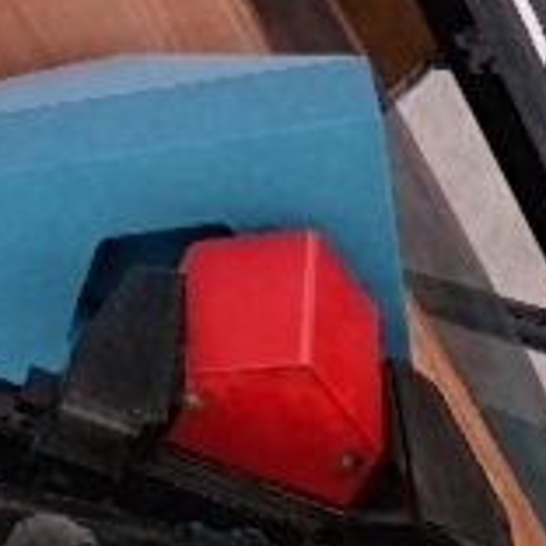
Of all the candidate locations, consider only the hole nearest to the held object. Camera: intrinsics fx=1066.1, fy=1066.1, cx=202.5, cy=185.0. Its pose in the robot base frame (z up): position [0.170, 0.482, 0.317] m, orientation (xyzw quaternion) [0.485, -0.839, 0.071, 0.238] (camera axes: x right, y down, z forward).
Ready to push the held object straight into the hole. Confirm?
No. Tilt the held object's tail end 6° to the near side, pivoting on its leading end. Shift the held object 16.9 mm left and 5.6 mm to the far side. Then slide it straight in.
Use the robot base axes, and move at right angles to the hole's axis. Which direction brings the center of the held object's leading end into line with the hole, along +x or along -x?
+x
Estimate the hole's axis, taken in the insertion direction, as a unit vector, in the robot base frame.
[0.00, -0.58, -0.82]
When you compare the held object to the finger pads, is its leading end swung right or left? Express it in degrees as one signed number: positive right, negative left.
0
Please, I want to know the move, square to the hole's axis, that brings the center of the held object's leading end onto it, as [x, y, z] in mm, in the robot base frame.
[3.4, 14.3, -10.1]
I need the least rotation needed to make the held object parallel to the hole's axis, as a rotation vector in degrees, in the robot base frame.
[5, 4, -3]
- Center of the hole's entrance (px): (180, 323)
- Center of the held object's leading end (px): (266, 319)
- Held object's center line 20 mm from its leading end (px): (260, 386)
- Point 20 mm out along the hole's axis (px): (170, 378)
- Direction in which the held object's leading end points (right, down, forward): [0.11, -0.48, 0.87]
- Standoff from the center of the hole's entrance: 4.8 mm
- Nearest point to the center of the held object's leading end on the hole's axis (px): (177, 335)
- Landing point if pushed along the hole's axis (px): (267, 307)
